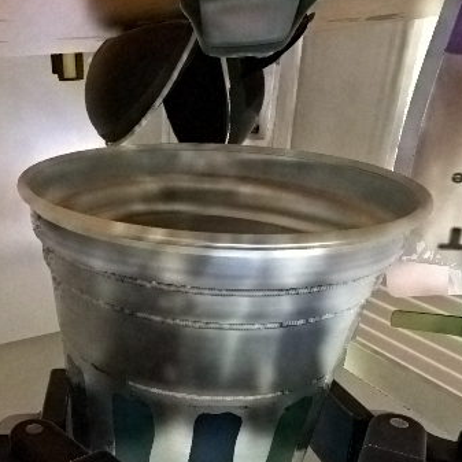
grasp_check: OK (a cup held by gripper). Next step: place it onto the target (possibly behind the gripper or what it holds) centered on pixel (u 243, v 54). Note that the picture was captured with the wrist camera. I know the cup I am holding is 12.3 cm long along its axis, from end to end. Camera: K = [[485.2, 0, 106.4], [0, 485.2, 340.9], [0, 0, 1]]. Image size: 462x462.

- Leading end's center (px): (212, 172)
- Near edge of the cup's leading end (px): (202, 234)
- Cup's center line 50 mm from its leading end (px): (193, 344)
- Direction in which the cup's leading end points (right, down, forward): [0.00, -0.86, -0.51]
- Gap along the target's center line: 25.1 mm
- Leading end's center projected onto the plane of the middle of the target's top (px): (217, 56)
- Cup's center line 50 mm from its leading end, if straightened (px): (204, 347)
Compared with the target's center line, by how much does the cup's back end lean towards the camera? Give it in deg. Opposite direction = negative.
-1.3
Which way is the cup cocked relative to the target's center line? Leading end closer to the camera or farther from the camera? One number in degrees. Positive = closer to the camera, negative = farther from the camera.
+1.3
